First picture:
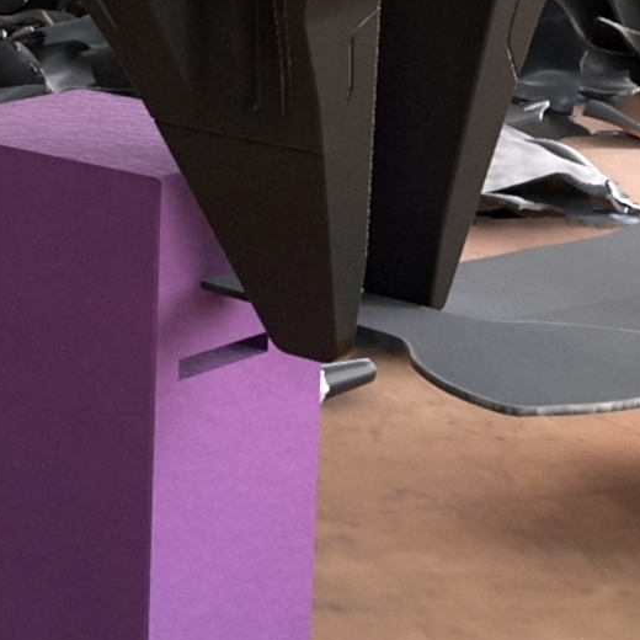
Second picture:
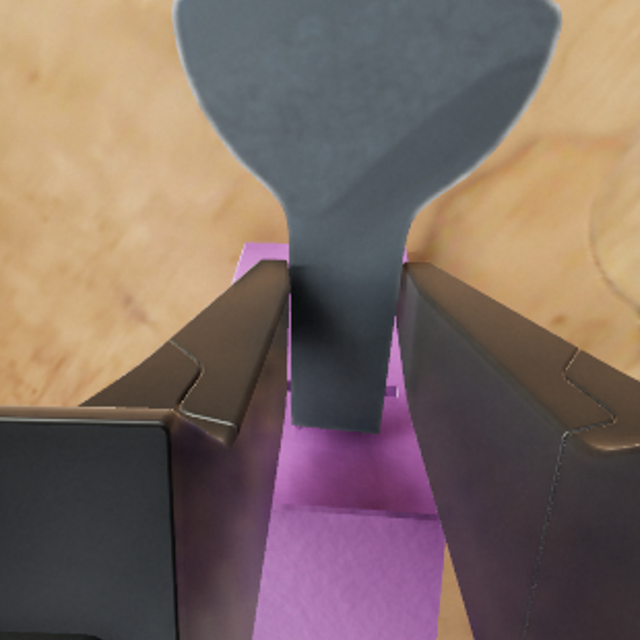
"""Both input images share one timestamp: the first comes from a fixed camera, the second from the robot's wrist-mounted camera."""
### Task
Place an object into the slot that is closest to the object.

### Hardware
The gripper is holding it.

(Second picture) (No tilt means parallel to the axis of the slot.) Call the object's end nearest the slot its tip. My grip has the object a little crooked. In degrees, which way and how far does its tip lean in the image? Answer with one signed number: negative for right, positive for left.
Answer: 2°
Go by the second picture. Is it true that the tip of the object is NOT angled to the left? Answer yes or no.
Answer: no
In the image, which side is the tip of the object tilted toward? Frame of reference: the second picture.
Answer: Left
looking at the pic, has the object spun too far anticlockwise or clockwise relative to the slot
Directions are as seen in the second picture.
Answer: clockwise
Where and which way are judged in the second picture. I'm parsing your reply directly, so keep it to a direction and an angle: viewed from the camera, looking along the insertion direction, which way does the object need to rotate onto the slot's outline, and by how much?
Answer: counterclockwise 3°
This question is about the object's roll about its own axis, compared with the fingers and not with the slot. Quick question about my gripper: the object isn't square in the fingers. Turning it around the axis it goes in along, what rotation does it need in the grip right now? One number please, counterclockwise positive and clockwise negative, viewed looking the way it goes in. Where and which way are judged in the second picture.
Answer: 8°
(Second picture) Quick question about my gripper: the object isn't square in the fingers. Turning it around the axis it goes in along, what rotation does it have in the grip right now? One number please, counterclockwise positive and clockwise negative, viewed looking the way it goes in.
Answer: -8°
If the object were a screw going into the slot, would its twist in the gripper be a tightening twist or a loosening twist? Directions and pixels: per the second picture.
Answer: It would be a tightening twist of 8 degrees.
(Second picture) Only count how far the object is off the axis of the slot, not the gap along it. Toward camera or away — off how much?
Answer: 11.5 mm toward the camera.
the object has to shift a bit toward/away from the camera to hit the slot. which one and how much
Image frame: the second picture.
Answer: away, 11.5 mm
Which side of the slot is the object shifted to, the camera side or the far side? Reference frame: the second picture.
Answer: The camera side, 11.5 mm.
